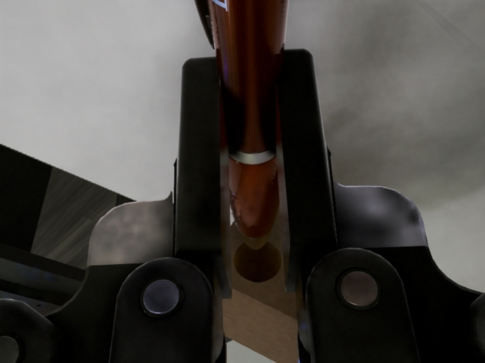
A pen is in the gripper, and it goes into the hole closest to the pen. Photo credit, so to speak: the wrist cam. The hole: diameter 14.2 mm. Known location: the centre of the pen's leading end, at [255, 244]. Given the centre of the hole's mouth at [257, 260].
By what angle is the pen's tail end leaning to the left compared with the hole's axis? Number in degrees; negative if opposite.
1
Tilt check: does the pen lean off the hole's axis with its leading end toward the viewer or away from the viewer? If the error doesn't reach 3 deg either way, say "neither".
away
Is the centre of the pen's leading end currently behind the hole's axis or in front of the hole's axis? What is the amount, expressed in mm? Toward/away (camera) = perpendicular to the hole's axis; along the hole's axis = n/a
behind, 3.9 mm
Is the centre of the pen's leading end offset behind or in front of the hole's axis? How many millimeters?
behind, 3.9 mm
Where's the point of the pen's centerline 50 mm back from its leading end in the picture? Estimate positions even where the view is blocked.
[251, 148]
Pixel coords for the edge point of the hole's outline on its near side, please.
[257, 282]
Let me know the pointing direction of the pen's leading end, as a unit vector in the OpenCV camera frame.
[0.04, 0.51, 0.86]
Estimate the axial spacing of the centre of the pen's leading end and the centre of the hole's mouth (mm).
2.7 mm
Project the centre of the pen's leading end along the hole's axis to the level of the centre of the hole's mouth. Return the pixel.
[255, 248]
